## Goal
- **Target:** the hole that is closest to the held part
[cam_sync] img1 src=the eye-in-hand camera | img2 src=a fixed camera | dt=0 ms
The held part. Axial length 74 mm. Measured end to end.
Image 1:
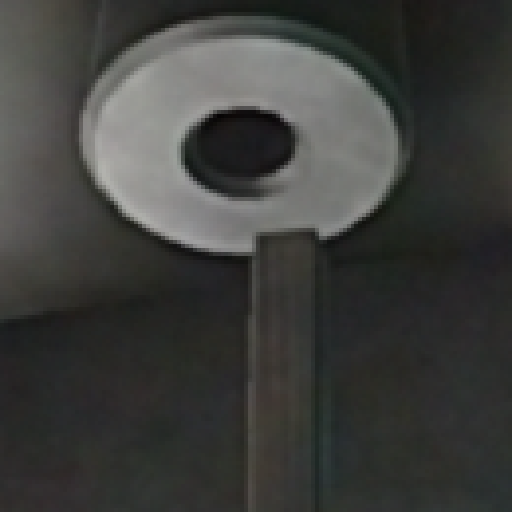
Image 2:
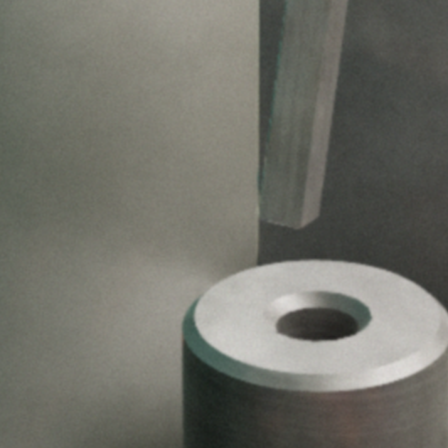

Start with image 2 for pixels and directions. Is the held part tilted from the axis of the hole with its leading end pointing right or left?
Left
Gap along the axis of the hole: 15.7 mm
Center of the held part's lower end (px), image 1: [291, 243]
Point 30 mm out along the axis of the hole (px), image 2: [319, 148]
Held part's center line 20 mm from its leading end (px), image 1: [291, 392]
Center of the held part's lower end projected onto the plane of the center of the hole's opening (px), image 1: [291, 153]
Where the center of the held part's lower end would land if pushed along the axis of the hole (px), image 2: [287, 306]
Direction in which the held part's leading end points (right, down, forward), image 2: [-0.13, 0.95, 0.28]
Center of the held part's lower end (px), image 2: [287, 219]
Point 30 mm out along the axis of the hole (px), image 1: [241, 336]
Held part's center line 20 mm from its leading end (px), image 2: [303, 101]
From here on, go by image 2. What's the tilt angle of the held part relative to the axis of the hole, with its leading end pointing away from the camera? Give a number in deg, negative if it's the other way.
-9
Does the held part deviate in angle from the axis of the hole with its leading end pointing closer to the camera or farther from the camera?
Closer
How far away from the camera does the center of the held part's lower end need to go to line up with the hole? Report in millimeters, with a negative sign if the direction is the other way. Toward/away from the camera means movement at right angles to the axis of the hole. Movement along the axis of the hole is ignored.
-3.4
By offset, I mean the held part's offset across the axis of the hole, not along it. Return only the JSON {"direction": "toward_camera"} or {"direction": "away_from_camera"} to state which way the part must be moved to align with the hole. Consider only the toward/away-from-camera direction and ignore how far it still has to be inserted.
{"direction": "toward_camera"}
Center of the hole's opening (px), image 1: [245, 154]
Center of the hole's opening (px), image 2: [317, 315]
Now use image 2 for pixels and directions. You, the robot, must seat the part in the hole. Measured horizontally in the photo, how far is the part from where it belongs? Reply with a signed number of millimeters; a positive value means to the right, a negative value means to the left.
-4.9 mm
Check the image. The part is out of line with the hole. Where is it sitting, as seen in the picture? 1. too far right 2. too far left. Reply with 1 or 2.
2
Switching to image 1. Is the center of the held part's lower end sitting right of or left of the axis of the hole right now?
Right
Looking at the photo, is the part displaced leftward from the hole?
No
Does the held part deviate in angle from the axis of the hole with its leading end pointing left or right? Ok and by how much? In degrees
0 degrees
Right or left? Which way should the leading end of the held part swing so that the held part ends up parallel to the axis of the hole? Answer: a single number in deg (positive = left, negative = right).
0
